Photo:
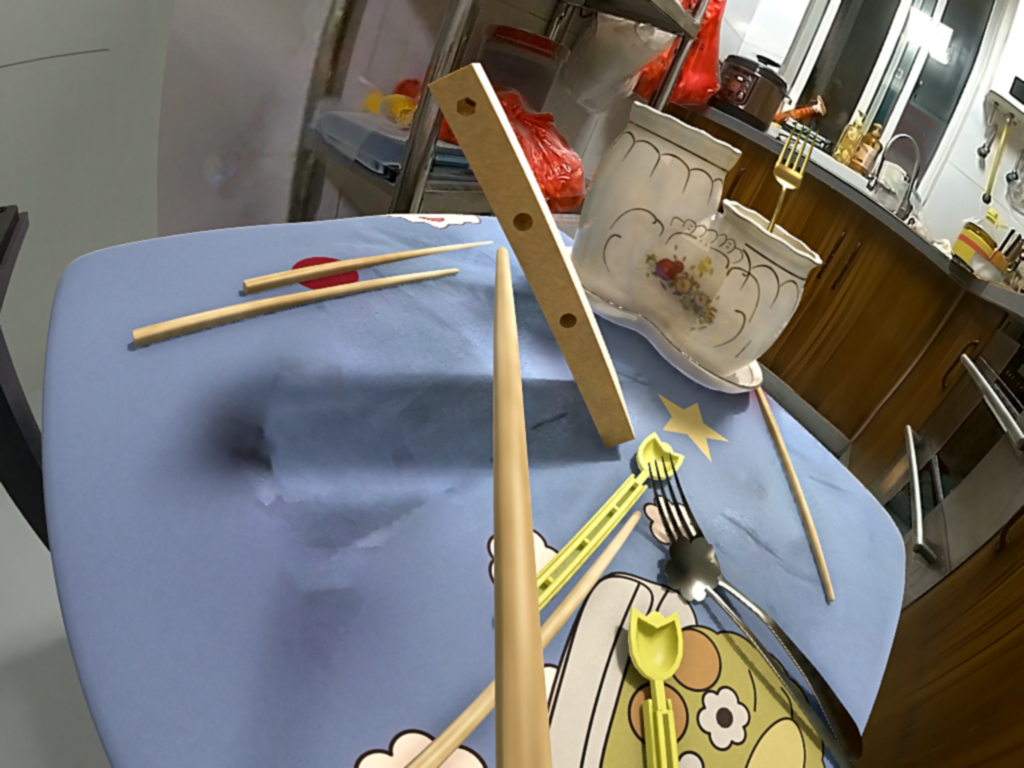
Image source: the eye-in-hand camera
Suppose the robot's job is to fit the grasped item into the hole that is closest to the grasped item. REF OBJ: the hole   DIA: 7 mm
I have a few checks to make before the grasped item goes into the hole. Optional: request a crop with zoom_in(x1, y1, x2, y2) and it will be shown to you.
zoom_in(450, 190, 550, 290)
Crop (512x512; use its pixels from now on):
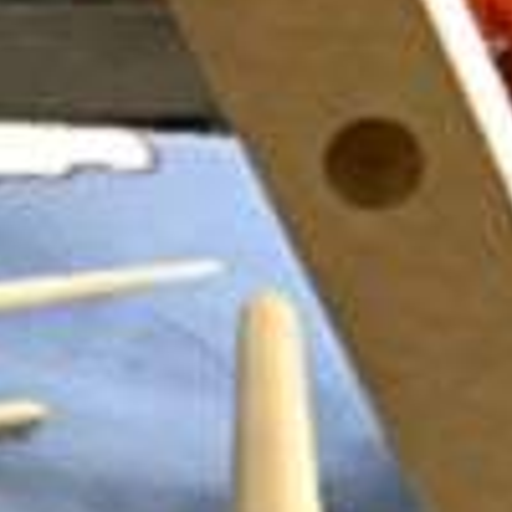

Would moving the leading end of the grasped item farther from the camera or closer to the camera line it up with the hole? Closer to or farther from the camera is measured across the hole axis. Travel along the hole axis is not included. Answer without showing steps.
Closer

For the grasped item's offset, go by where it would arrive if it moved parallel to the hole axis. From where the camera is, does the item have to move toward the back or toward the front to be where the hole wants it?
front

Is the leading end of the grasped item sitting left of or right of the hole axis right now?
Left

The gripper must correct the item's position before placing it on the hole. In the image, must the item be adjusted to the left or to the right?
To the right

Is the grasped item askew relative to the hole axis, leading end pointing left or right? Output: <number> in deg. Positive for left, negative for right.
1

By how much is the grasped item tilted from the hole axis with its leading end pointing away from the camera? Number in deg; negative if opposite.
-1

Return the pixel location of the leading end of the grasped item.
(267,312)

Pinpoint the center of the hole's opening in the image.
(373,163)

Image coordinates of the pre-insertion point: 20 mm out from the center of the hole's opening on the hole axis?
(386,268)

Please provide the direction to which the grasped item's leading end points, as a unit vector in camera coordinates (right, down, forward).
[-0.03, -0.64, 0.77]

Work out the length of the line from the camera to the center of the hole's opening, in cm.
17.1 cm

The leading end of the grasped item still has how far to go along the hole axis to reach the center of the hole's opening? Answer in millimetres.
16.1 mm

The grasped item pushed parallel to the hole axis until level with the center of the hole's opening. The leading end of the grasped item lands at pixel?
(267,225)
